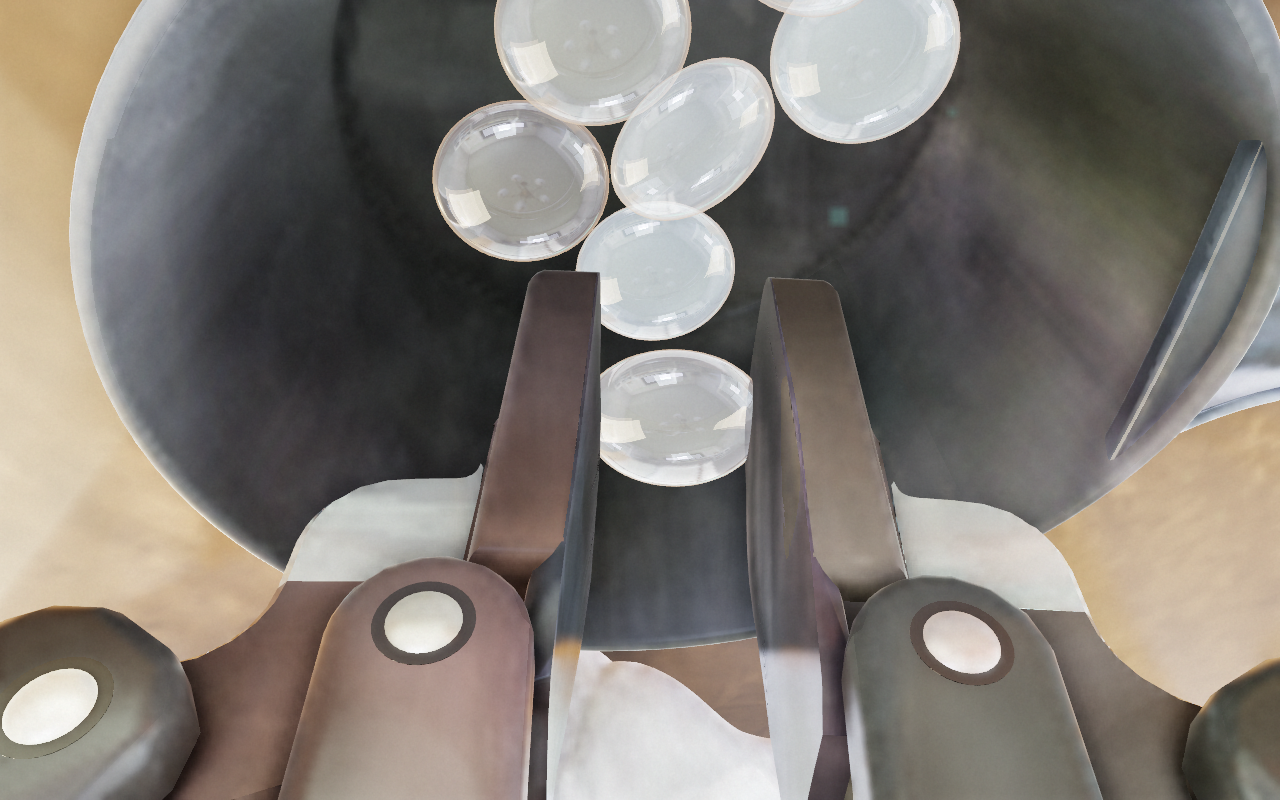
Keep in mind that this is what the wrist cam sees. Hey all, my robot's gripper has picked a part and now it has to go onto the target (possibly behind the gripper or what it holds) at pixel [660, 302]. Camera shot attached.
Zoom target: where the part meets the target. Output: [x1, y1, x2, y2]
[530, 180, 860, 510]
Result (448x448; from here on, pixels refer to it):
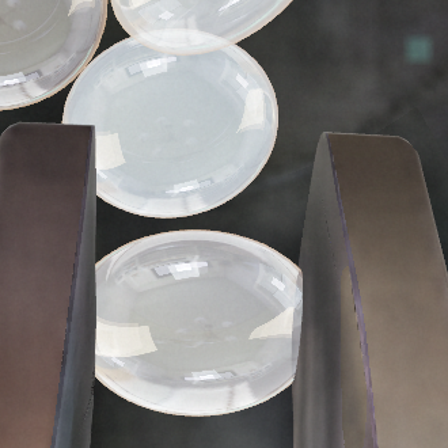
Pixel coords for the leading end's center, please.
(196, 288)
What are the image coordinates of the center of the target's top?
(177, 166)
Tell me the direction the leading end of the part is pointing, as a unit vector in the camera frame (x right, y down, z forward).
[0.03, -0.81, 0.58]
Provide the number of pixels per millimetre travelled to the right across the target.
11.7
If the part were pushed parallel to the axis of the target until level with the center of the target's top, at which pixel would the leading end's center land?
(177, 167)
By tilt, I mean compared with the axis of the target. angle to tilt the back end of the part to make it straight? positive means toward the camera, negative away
+7.4°
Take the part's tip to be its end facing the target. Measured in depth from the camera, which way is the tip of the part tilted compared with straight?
Toward the camera
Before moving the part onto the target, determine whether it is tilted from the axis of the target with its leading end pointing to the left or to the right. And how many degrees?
7.8° right
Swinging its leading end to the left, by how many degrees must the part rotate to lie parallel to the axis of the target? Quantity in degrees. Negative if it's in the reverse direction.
7.8
